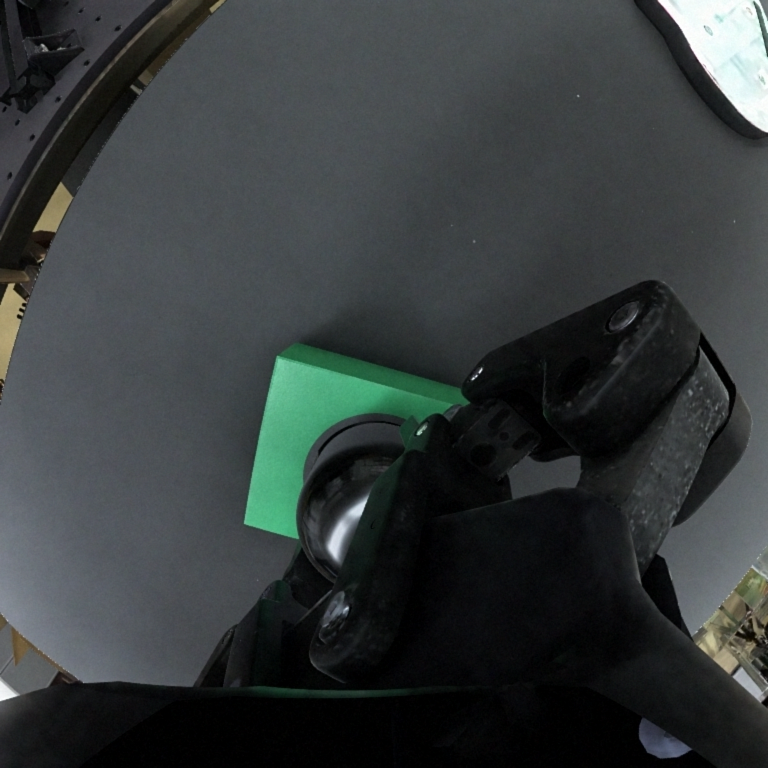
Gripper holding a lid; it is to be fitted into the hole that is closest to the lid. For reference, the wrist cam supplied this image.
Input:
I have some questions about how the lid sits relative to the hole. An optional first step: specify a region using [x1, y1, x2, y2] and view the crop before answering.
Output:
[260, 350, 500, 590]
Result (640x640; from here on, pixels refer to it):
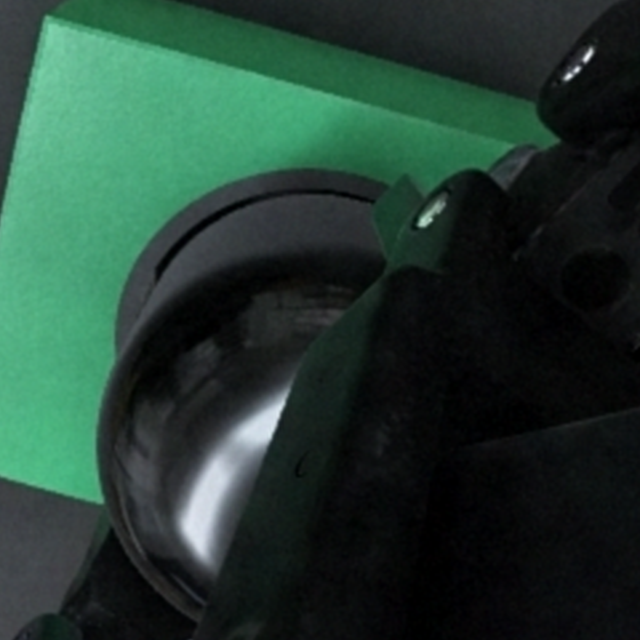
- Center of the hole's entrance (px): (305, 350)
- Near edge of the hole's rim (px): (294, 188)
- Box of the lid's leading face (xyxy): [139, 194, 484, 519]
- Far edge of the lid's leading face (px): (322, 519)
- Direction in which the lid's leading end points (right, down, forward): [-0.02, -0.05, 1.00]
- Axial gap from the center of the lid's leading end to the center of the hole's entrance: 0.5 cm
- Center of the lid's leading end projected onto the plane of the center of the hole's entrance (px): (310, 349)
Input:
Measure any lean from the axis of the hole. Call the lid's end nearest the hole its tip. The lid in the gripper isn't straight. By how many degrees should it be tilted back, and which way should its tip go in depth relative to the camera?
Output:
10°, tip toward the camera
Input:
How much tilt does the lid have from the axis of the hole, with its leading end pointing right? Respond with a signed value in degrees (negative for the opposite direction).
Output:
1
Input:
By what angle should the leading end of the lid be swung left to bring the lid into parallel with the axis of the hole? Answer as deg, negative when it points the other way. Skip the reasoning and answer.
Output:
1
